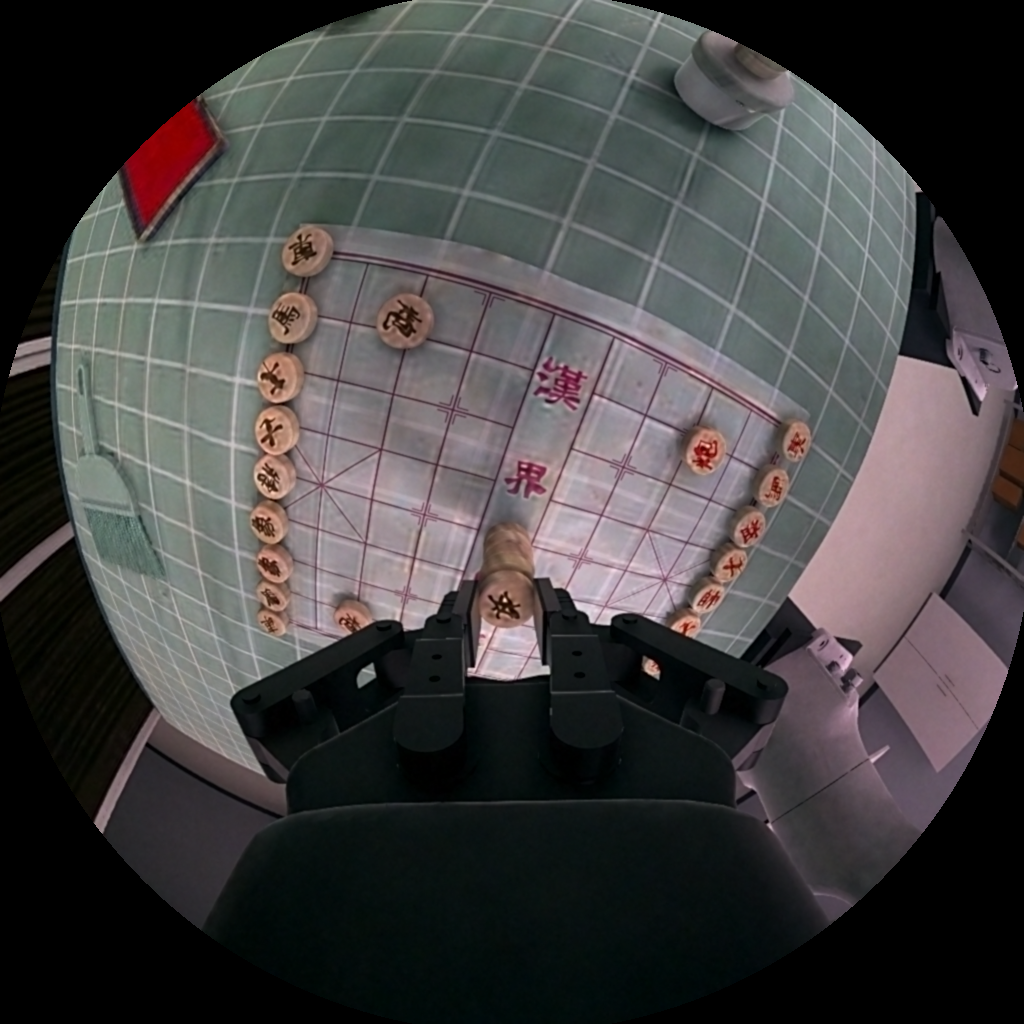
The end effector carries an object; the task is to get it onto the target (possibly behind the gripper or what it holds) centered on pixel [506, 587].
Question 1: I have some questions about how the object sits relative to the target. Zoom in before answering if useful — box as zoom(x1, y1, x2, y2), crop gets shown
zoom(440, 530, 560, 650)
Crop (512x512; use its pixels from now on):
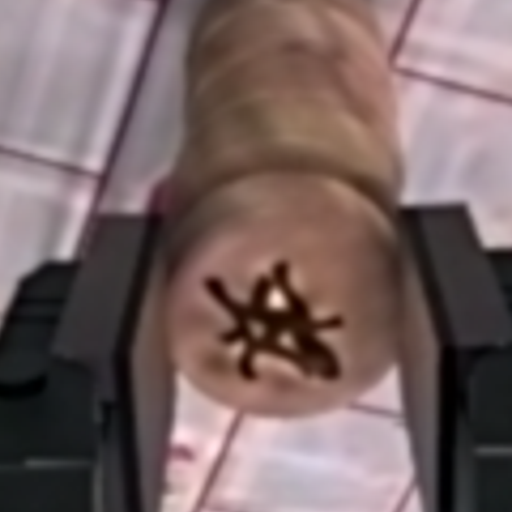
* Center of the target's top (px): x=283, y=243
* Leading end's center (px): x=284, y=272
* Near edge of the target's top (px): x=281, y=144
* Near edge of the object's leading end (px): x=282, y=166
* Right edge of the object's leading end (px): x=404, y=269
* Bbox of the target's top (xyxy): [164, 144, 402, 332]
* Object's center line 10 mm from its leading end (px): x=285, y=325
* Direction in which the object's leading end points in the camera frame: [-0.03, -0.31, 0.95]
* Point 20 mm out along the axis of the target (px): x=286, y=372
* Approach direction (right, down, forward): [-0.03, -0.43, 0.90]
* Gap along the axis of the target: 2 mm
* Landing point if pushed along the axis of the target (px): x=284, y=260

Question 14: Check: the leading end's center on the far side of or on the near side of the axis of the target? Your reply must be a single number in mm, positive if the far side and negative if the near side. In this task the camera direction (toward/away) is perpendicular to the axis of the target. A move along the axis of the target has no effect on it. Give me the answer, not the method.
2

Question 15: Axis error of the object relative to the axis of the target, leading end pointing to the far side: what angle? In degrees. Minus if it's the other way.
8
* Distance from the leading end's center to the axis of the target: 2 mm
